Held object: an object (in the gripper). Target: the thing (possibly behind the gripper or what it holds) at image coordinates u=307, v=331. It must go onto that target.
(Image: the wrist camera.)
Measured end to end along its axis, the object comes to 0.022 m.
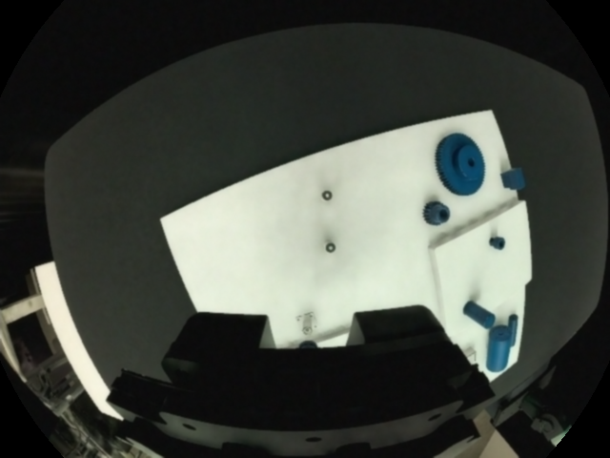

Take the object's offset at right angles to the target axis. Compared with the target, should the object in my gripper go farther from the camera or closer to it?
It should go farther from the camera.

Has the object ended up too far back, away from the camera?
No

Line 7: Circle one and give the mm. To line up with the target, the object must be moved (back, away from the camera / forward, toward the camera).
Back, away from the camera, 6.6 mm
